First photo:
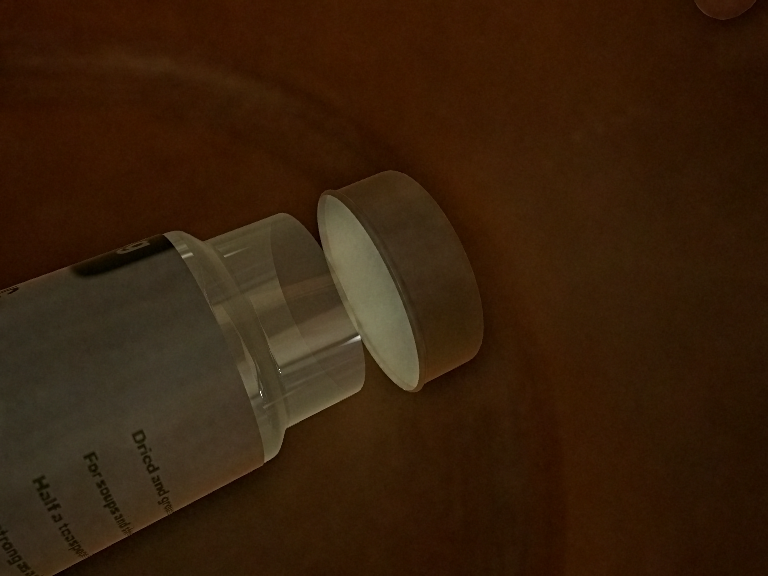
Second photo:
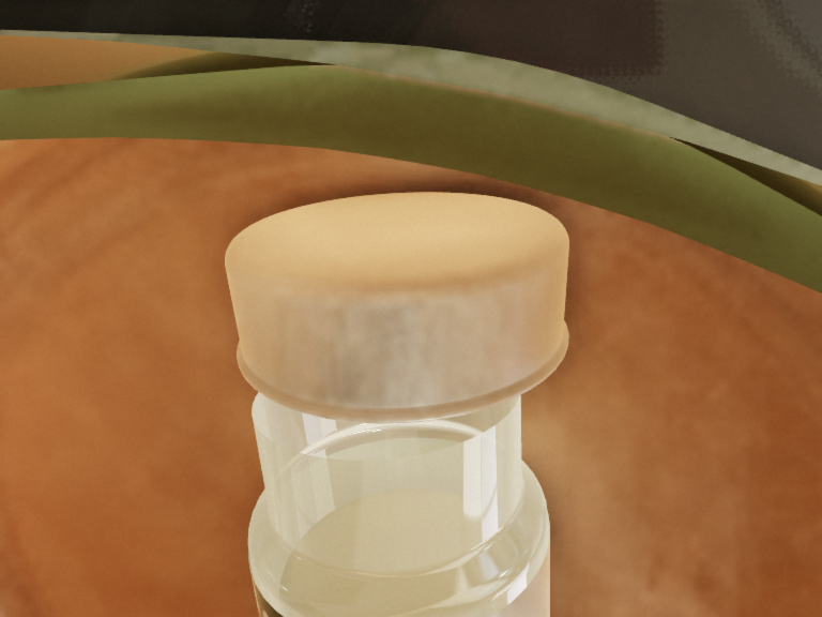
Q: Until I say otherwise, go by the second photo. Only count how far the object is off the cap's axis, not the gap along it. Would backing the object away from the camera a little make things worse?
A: Yes
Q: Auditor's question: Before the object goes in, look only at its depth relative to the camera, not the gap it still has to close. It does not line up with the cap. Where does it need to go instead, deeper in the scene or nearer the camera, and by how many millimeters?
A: Nearer the camera, 2 mm
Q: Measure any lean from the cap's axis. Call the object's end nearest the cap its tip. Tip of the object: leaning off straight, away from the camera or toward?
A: Away
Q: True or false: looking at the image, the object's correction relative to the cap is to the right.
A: True
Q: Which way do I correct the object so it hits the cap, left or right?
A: right
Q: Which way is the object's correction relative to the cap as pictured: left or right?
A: Right
